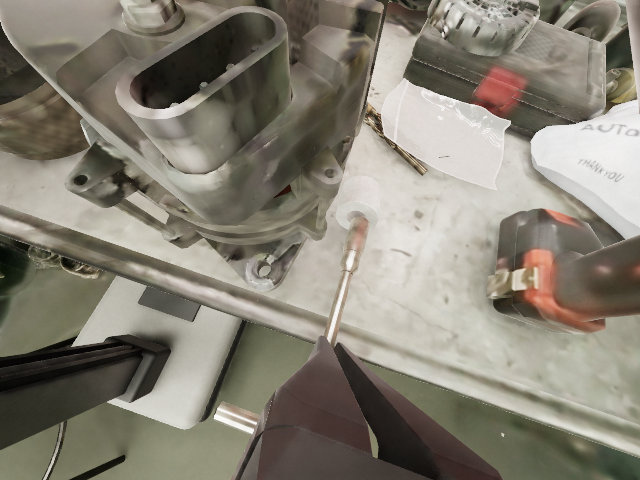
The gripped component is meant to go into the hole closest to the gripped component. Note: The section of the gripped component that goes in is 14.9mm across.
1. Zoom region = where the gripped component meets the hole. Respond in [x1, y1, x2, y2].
[320, 190, 420, 290]
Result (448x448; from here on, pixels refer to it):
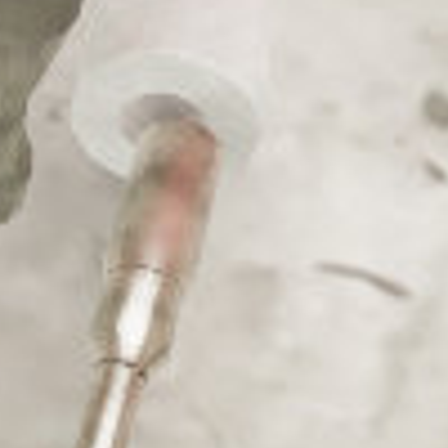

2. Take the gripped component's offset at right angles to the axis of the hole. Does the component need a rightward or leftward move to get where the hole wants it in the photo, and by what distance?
Leftward, 4.0 mm

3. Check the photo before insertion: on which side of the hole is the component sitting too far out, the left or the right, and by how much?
The right, 4.0 mm

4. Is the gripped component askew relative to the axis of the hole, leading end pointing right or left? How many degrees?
4° right

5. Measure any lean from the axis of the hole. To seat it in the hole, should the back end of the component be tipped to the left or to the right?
right

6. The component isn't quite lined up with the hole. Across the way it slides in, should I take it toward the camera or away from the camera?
away

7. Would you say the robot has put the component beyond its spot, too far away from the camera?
No
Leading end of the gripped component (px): (181, 147)
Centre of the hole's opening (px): (162, 125)
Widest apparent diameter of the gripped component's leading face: 87 px
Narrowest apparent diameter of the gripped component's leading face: 57 px
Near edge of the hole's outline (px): (167, 93)
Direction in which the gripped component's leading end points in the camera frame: [0.30, -0.77, 0.56]
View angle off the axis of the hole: 46°
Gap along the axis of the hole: 6.7 mm
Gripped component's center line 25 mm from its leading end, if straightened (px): (161, 263)
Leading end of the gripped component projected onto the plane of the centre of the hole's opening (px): (186, 119)
